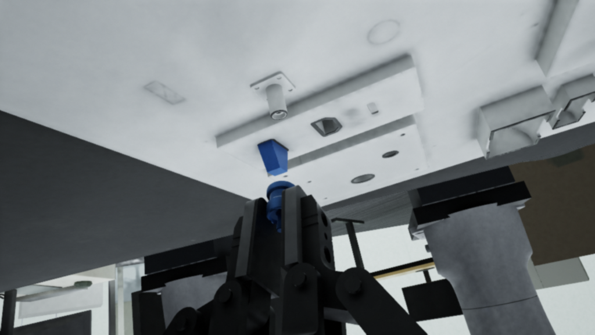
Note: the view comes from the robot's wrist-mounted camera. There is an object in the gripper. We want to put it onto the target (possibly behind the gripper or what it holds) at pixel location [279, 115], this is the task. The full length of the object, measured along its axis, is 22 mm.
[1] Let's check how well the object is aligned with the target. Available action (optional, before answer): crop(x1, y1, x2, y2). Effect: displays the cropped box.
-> crop(200, 70, 400, 270)
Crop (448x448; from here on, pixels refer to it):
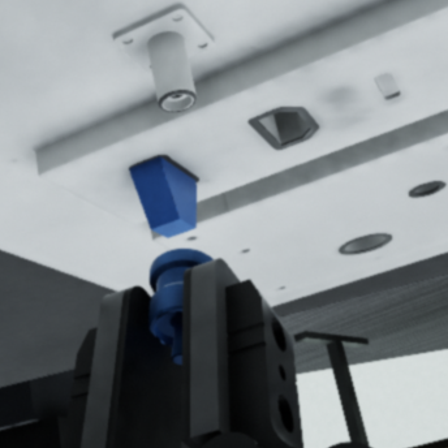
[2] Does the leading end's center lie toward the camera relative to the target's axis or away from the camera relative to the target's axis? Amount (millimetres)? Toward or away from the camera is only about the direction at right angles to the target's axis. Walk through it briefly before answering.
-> Leading end at (184, 270), target at (177, 102)
Gap along the axis ≈ 34.6 mm
Pushed straight on, it lands at (156, 124)
Its miss has a component of 17.6 px away from the camera
Scale that way ≈ 2.29 px/mm
Offset = 17.6 / 2.29 = 7.7 mm
So: Away, 7.7 mm
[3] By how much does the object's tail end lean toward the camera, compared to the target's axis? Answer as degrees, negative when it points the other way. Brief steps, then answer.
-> If it were straight, the object would be seen about 72° from end-on
It's seen about 49° from end-on
Its tail end leans 72 - 49 = 23° toward the camera, so its leading end points away from the camera
So: 23
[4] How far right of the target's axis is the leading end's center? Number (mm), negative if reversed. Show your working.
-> Leading end at (184, 270), target at (177, 102)
Gap along the axis ≈ 34.6 mm
Pushed straight on, it lands at (156, 124)
Its miss has a component of 25.0 px left
Scale that way ≈ 4.6 px/mm
Offset = 25.0 / 4.6 = 5.4 mm
So: -5.4
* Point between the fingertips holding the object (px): (183, 331)
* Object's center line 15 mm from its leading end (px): (181, 329)
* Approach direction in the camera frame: [-0.20, -0.91, 0.37]
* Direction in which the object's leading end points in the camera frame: [0.01, -0.70, 0.71]
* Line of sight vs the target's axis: 60 degrees
